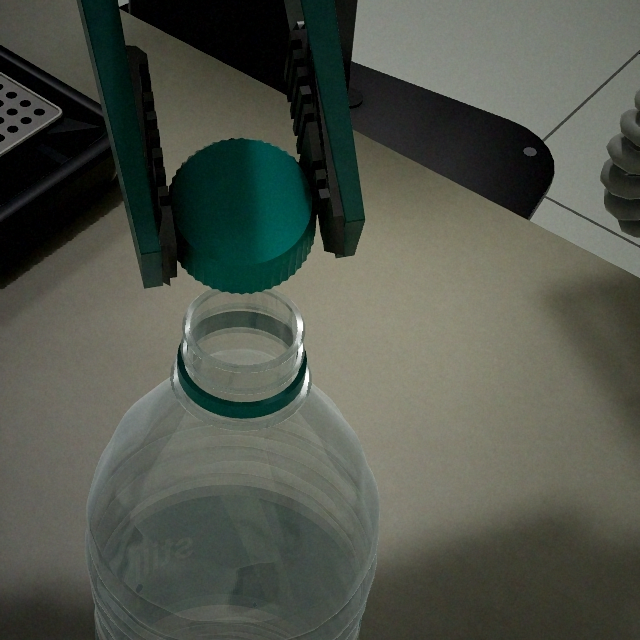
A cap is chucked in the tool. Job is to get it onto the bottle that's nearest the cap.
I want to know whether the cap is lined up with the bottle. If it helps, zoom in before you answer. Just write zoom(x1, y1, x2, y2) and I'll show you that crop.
zoom(110, 80, 410, 380)
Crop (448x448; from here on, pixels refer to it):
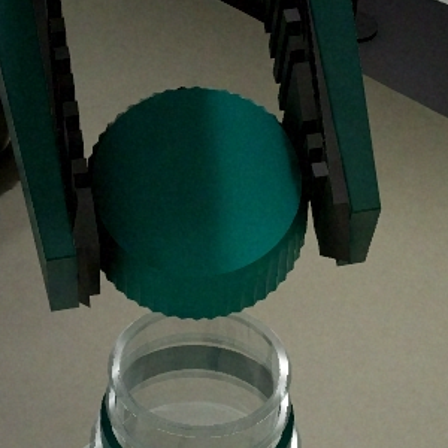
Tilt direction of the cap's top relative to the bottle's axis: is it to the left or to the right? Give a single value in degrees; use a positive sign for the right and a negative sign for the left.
-1
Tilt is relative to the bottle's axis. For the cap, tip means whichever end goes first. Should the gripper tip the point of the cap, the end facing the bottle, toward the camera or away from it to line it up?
Toward the camera
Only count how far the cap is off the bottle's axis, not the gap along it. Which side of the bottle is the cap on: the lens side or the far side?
the far side
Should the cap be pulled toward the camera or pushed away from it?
pulled
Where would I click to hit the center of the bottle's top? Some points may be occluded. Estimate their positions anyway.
(200, 364)
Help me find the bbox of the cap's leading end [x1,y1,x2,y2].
[85, 120, 306, 319]
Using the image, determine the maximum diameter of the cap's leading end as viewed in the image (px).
223
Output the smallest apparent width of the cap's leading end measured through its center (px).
200
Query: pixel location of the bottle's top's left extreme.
(106, 359)
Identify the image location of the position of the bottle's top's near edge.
(196, 433)
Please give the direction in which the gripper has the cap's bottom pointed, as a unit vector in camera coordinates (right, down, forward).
[-0.06, 0.38, 0.92]
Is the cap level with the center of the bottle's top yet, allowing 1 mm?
no
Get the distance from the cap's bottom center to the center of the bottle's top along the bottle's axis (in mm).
27.9
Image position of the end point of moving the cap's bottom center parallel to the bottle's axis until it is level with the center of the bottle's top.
(189, 352)
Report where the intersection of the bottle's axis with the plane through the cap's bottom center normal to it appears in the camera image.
(207, 230)
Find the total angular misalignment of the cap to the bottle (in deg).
21
